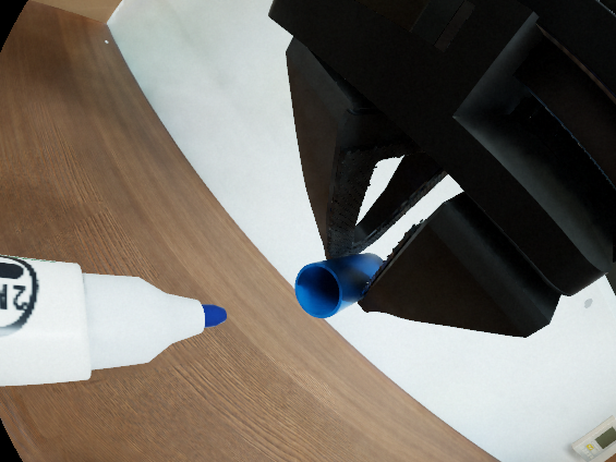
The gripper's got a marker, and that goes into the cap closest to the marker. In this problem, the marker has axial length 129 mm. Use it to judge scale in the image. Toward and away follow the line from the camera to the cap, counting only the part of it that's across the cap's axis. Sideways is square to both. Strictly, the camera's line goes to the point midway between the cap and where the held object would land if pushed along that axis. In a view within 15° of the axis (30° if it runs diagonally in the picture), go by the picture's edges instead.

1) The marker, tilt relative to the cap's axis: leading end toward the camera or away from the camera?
toward

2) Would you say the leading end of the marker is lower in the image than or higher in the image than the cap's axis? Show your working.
Leading end at (225,314), cap at (317,291)
Gap along the axis ≈ 32.0 mm
Pushed straight in, it lands at (314,285)
Its miss has a component of 6.1 px up in the image
Scale that way ≈ 3.75 px/mm
Offset = 6.1 / 3.75 = 1.6 mm
Answer: higher
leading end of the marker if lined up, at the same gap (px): (229,322)
